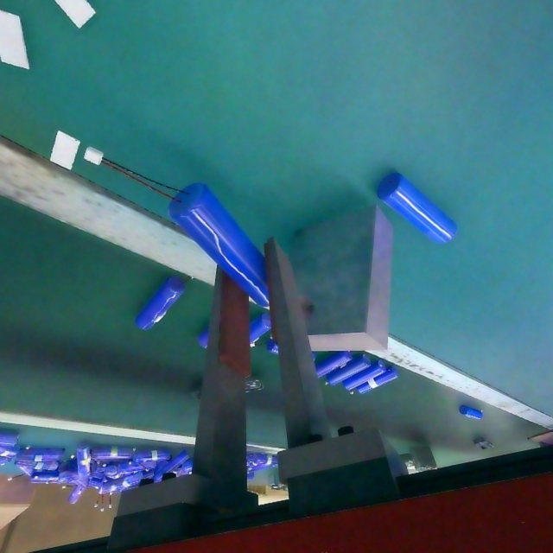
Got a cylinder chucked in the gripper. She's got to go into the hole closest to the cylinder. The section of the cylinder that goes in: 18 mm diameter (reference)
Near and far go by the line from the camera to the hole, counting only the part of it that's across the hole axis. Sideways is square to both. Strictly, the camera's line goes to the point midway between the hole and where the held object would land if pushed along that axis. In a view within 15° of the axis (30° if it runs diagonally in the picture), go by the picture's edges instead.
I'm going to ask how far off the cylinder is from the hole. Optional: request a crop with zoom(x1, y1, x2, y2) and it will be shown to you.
zoom(160, 180, 410, 430)
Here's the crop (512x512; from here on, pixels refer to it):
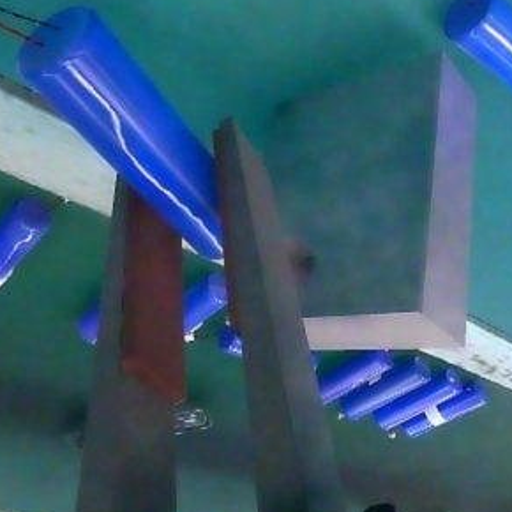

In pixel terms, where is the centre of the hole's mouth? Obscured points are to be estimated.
(284, 267)

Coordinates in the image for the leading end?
(226, 230)

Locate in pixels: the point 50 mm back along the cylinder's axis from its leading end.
(107, 99)

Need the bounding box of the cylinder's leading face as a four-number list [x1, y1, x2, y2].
[195, 201, 258, 261]

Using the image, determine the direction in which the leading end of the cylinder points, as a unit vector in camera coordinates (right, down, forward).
[0.46, 0.56, 0.69]

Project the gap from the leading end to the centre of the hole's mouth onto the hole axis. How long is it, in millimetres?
26.7 mm

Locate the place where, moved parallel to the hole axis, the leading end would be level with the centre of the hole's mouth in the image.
(287, 273)

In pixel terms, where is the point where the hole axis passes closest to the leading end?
(222, 225)

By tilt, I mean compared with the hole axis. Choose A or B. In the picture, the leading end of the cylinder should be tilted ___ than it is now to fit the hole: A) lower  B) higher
B

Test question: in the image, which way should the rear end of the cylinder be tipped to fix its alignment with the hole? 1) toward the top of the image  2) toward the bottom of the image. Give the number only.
2

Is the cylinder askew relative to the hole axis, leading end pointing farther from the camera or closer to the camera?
farther

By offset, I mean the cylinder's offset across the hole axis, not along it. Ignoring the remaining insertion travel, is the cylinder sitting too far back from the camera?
No.
